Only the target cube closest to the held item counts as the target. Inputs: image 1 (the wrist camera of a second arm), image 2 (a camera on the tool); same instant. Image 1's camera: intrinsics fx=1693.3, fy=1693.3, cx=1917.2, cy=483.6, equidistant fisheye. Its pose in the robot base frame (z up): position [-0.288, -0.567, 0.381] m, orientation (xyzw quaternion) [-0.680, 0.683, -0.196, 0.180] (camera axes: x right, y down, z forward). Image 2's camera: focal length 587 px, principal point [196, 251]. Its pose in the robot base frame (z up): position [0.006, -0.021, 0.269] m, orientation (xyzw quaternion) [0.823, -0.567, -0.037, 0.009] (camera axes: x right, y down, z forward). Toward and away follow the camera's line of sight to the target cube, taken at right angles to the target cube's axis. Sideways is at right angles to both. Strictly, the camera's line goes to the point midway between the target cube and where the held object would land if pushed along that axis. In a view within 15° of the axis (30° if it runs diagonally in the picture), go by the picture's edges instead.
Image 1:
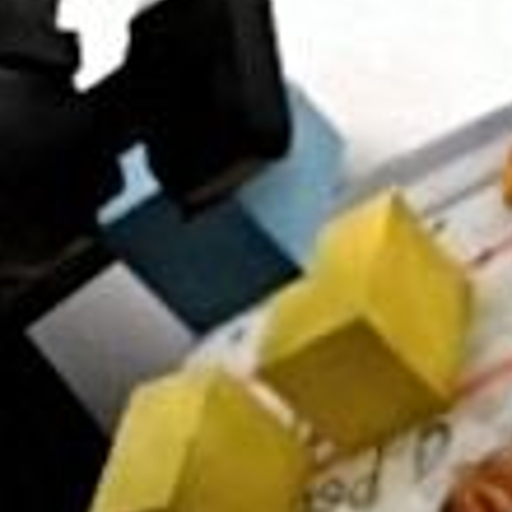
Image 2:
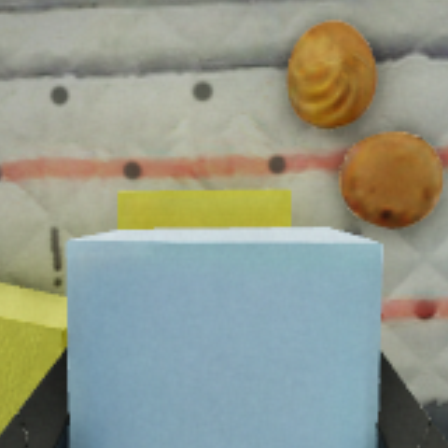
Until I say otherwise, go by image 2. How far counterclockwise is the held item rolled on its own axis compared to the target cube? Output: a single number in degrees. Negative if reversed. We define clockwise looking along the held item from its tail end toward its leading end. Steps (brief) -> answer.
Across its leading end, its midline runs from [120, 330] to [328, 332]
Matched to the target cube, that would run from [120, 330] to [328, 332]
So it's rolled about 0°
So: 0

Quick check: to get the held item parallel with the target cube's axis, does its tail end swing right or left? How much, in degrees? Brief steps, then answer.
Leading end at [223, 331]
50 mm back along its center line: [221, 383]
If it were straight, that would be at [222, 377]
The difference has a component of 0.9 px left
At about 4.78 px/mm, that's 0.9 / 4.78 = 0.2 mm
Its tail end leans asin(0.2 / 50) = 0° that way
So: 0 degrees

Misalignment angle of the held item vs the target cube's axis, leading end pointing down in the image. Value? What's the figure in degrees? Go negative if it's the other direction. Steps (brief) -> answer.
Leading end at [223, 331]
50 mm back along its center line: [221, 383]
If it were straight, that would be at [222, 377]
The difference has a component of 6.0 px down in the image
At about 4.71 px/mm, that's 6.0 / 4.71 = 1.3 mm
Its tail end leans asin(1.3 / 50) = 1° that way, so its leading end points up in the image
So: -1

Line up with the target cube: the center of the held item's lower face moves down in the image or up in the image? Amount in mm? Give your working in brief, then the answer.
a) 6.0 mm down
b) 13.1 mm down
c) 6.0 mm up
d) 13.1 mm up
Leading end at [223, 331], target cube at [203, 275]
Gap along the axis ≈ 34.0 mm
Pushed straight on, it lands at [224, 312]
Its miss has a component of 37.0 px down in the image
Scale that way ≈ 2.83 px/mm
Offset = 37.0 / 2.83 = 13.1 mm
So: d

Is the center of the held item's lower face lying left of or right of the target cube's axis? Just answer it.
right

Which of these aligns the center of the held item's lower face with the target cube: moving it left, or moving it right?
left
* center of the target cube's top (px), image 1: [321, 278]
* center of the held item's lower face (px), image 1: [271, 239]
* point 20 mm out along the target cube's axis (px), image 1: [289, 244]
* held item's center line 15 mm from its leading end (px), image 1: [245, 213]
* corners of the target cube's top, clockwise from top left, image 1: [284, 247], [395, 185], [363, 313], [250, 374]
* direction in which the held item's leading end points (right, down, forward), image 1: [-0.03, 0.49, 0.87]
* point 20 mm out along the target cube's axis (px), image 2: [201, 281]
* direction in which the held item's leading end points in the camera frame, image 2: [0.05, -0.08, 1.00]
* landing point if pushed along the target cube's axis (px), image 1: [327, 299]

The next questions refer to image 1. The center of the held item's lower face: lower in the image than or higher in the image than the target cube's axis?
lower

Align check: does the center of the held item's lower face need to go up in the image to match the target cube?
yes

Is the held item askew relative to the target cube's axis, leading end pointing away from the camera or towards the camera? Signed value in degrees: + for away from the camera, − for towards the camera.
1
